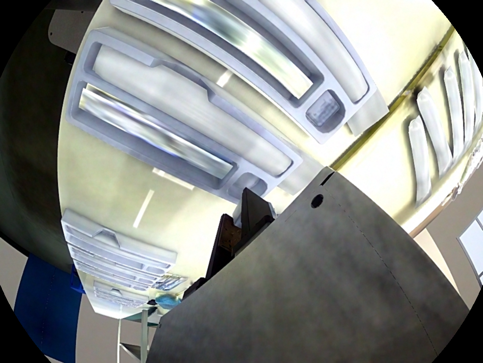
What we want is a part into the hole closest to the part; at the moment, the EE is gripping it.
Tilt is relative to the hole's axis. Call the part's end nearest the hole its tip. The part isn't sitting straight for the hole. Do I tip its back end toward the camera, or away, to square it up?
Away
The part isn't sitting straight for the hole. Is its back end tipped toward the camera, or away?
Toward
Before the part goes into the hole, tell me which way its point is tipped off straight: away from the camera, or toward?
Away
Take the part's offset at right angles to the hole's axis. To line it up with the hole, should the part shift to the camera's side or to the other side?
the other side
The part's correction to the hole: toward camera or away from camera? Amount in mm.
Away from camera, 3 mm.
